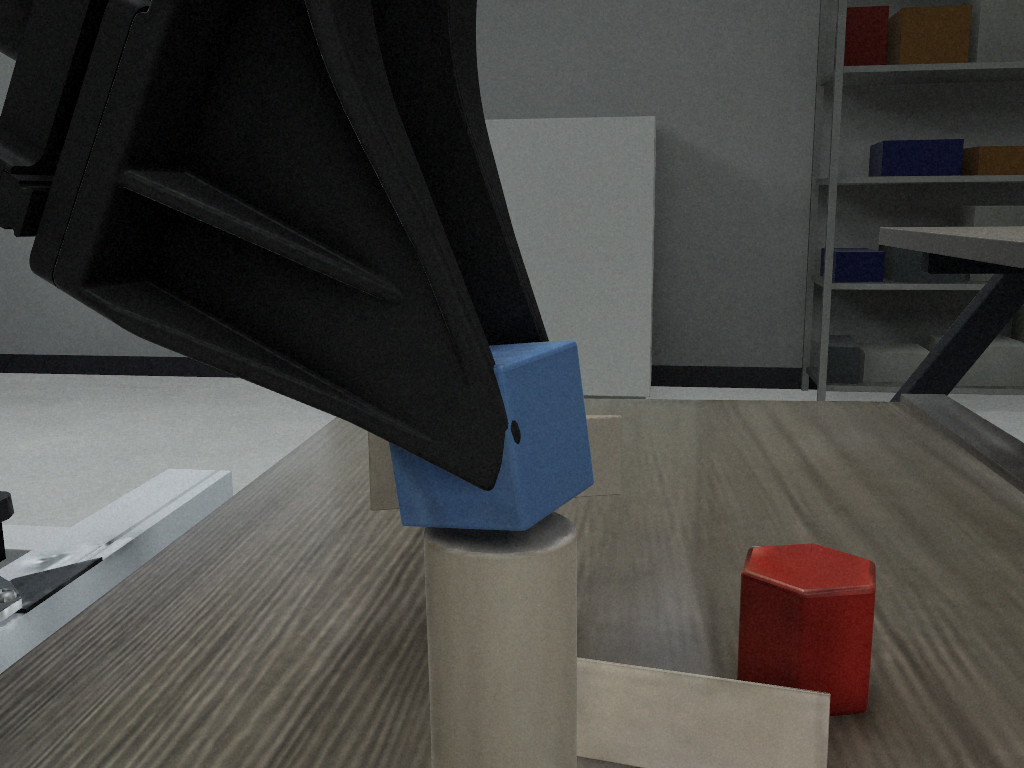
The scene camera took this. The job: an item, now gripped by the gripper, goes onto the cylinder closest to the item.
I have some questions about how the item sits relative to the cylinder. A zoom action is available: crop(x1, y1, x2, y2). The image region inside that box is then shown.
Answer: crop(340, 440, 620, 720)
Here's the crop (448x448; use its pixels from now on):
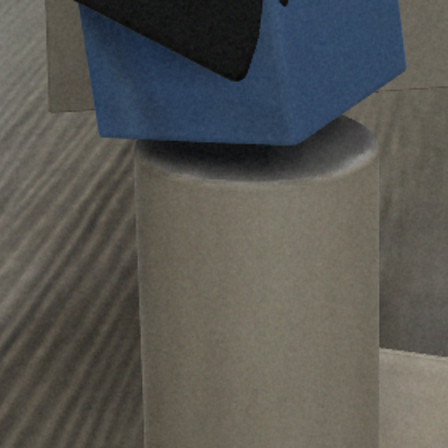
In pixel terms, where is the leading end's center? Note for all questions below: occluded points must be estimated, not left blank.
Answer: (257, 103)
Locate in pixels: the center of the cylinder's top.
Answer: (256, 137)
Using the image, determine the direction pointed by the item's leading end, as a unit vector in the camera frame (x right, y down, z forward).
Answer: [0.13, 0.98, 0.15]
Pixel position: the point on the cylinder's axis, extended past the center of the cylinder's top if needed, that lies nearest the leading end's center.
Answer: (256, 105)
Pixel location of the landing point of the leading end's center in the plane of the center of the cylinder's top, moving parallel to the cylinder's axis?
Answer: (258, 135)
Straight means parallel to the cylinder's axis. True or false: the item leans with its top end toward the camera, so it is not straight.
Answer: False
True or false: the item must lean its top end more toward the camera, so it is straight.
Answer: True
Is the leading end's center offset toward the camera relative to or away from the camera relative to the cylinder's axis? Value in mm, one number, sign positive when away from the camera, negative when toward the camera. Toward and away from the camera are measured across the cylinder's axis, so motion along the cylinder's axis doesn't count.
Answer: 0.7
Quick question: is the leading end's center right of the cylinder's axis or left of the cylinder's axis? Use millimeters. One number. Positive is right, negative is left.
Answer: 0.1
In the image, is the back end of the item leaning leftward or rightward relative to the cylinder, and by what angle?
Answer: Leftward, 7°
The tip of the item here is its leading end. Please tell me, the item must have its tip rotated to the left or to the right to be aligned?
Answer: To the left.
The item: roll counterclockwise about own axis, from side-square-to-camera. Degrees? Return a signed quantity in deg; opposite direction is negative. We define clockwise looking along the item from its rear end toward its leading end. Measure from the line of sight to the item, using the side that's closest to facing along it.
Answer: -32
